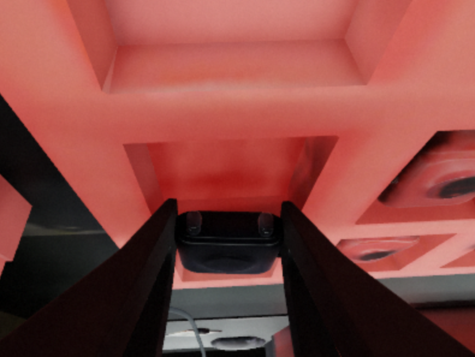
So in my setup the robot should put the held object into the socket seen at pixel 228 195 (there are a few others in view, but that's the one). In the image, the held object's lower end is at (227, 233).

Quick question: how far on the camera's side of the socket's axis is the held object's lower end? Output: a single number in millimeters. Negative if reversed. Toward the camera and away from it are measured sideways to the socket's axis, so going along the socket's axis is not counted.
-28
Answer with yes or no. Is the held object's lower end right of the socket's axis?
no
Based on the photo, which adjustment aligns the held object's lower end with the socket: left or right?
right
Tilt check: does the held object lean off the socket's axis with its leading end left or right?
right
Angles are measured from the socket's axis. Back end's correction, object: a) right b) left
a
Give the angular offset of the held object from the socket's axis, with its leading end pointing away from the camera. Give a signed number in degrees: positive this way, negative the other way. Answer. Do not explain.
1
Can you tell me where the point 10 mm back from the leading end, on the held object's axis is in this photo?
(227, 263)
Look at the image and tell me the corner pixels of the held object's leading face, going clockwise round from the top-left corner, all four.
(173, 208), (286, 211), (269, 252), (183, 250)
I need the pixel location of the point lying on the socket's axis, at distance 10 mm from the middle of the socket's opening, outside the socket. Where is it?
(231, 230)
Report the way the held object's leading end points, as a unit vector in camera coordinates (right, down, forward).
[0.02, -0.76, 0.65]
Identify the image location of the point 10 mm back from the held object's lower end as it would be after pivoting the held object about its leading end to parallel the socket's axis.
(229, 263)
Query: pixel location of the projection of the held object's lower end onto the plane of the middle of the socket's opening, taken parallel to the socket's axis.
(227, 229)
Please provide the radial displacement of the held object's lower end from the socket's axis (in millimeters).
28 mm
